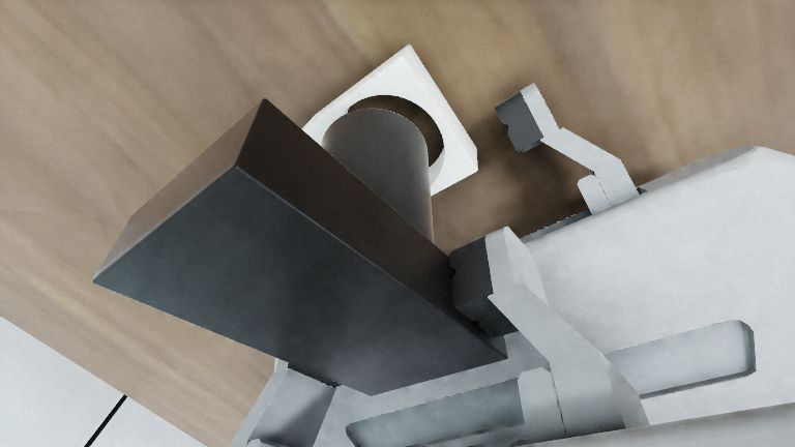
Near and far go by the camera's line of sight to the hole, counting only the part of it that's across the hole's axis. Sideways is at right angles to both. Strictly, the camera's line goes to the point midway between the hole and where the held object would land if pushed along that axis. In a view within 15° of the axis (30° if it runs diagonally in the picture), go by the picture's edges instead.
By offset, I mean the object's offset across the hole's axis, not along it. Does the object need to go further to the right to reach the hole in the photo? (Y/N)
Y
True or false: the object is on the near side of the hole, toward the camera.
True
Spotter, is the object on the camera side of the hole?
Yes
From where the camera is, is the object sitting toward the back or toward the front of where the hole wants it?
front
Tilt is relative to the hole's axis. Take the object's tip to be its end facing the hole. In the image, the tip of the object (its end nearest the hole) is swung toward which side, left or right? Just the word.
left
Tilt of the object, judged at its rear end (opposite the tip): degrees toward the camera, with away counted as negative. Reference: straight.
-10°
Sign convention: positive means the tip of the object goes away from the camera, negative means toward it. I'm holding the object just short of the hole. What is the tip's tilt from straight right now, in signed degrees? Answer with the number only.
-10
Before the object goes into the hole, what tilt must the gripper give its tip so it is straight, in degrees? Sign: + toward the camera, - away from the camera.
-10°
